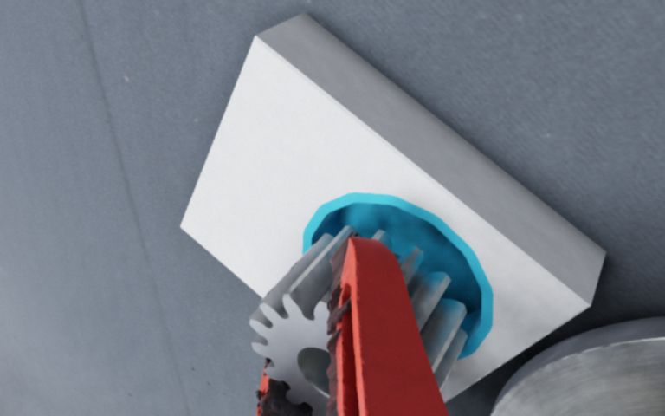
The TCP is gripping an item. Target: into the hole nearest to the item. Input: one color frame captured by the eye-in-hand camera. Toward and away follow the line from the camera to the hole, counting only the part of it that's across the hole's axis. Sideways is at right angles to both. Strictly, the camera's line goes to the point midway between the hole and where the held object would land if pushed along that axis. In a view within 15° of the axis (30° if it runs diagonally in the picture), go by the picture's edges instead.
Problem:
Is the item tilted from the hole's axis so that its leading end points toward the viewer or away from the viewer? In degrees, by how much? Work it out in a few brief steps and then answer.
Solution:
If it were straight, the item would be seen about 48° from end-on
It's seen about 51° from end-on
Its rear end leans 51 - 48 = 3° away from the viewer, so its leading end points toward the viewer
=> toward, 3°

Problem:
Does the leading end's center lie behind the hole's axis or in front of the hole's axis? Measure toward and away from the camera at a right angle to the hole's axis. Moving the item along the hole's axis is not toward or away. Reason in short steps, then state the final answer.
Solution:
Leading end at [383, 298], hole at [390, 284]
Gap along the axis ≈ 3.2 mm
Pushed straight in, it lands at [389, 290]
Its miss has a component of 5.5 px away from the viewer
Scale that way ≈ 2.85 px/mm
Offset = 5.5 / 2.85 = 1.9 mm
=> behind

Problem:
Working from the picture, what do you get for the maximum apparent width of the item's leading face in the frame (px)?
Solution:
179 px

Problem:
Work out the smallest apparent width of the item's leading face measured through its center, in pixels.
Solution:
112 px

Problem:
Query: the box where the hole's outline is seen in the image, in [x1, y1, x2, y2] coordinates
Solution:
[310, 202, 481, 357]

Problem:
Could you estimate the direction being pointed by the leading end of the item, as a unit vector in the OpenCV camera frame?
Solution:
[0.51, -0.53, 0.68]

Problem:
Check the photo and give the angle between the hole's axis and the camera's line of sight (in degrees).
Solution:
46°

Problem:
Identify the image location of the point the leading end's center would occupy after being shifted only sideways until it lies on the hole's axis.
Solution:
[384, 292]
